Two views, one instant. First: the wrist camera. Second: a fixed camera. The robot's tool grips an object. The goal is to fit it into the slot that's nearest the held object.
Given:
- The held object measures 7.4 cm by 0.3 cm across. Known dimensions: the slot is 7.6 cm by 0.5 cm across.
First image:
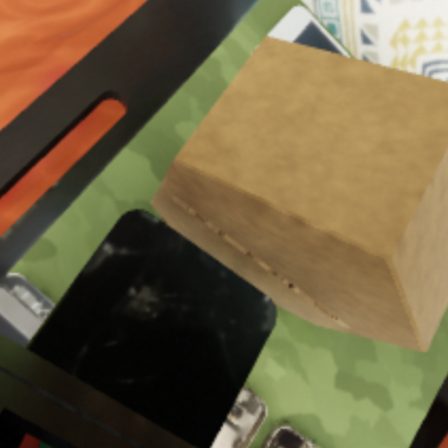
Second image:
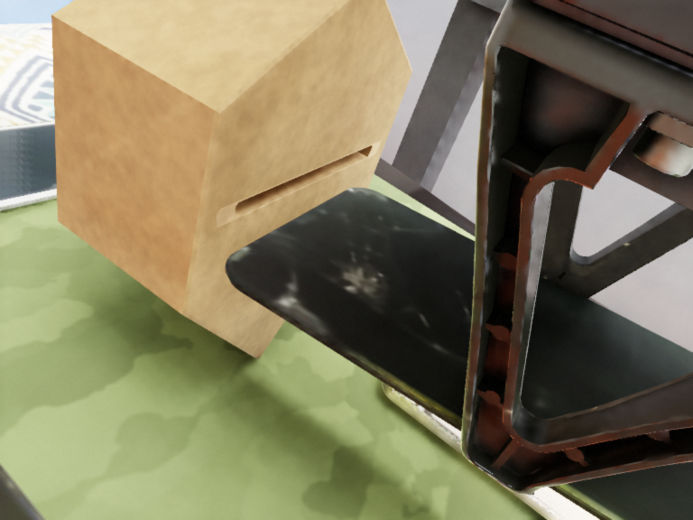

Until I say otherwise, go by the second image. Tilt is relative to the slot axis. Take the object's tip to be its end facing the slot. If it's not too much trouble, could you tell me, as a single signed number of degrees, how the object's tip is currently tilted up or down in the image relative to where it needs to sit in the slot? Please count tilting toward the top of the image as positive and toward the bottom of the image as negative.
-3°

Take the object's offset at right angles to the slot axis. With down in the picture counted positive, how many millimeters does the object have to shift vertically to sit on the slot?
-13.7 mm

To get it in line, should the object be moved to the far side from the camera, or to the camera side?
To the far side from the camera, 14.0 mm.

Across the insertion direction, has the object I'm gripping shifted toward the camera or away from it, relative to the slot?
It has shifted toward the camera.
